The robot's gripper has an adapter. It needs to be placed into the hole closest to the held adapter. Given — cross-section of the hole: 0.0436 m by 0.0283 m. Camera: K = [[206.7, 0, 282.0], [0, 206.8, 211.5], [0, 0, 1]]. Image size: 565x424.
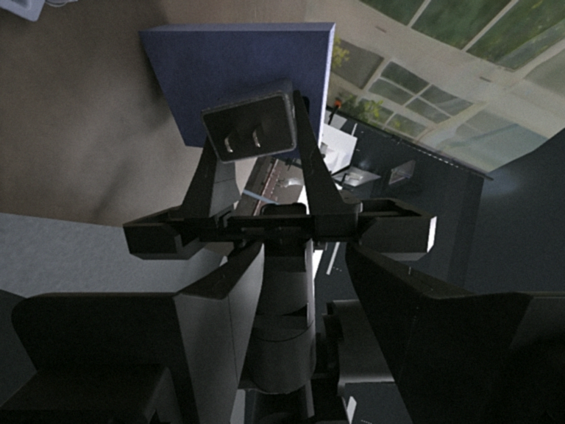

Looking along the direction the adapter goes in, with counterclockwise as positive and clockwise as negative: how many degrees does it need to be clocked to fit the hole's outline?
-13°
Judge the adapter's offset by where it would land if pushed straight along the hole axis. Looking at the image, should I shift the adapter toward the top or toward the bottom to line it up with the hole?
Shift it toward the bottom of the image.
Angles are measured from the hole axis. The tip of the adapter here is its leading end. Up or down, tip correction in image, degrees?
Up 10°
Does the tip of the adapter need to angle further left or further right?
Further right
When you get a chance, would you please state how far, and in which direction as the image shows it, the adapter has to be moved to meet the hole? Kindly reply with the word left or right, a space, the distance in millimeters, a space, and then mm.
right 8.3 mm
